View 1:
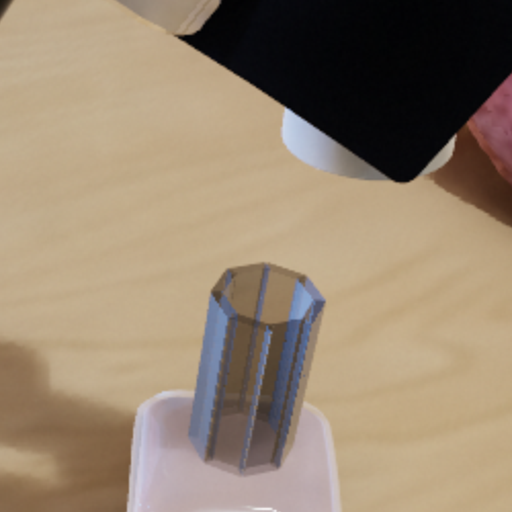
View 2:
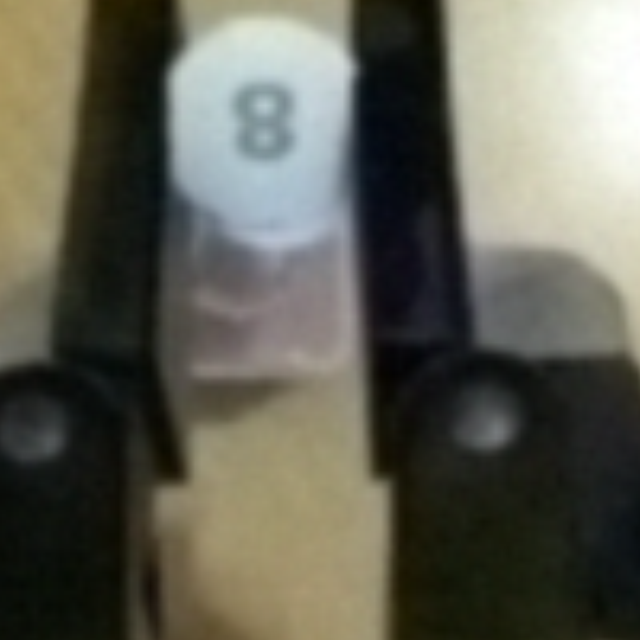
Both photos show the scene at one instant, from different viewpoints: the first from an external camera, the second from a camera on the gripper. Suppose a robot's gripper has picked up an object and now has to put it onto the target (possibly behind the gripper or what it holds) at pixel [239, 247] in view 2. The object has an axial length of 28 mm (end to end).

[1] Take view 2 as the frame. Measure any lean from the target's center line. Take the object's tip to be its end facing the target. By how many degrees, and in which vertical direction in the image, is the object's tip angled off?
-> 2° up

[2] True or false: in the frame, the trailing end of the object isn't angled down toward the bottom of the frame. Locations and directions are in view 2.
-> False

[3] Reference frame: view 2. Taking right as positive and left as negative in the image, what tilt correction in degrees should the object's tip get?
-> -4°

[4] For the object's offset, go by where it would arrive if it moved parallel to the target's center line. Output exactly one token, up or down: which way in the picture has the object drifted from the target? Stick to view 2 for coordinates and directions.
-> up

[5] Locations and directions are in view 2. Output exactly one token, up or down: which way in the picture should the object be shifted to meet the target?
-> down

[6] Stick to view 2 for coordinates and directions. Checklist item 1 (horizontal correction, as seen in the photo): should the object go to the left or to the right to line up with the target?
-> Left

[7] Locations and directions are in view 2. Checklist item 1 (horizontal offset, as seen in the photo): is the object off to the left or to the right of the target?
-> Right
